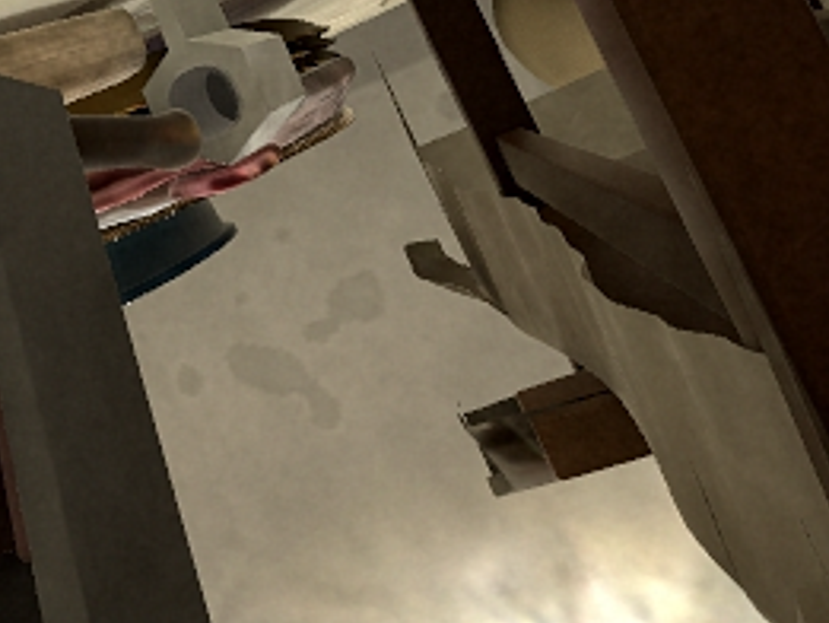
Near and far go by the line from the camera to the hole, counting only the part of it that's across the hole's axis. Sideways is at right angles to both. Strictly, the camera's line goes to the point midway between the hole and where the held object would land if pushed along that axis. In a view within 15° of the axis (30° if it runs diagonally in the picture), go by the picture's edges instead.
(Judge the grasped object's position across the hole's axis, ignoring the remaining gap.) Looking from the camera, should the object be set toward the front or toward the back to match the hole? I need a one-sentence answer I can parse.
It should be set toward the front.
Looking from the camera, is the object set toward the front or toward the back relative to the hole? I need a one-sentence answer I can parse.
It is set toward the back.
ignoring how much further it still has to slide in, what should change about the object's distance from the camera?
make it closer
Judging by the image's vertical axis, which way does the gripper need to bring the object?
Up
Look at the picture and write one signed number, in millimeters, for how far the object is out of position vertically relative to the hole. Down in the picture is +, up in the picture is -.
+5 mm
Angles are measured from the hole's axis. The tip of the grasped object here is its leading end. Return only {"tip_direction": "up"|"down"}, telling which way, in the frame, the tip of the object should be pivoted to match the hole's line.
{"tip_direction": "up"}
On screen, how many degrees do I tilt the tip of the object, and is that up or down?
11°, up
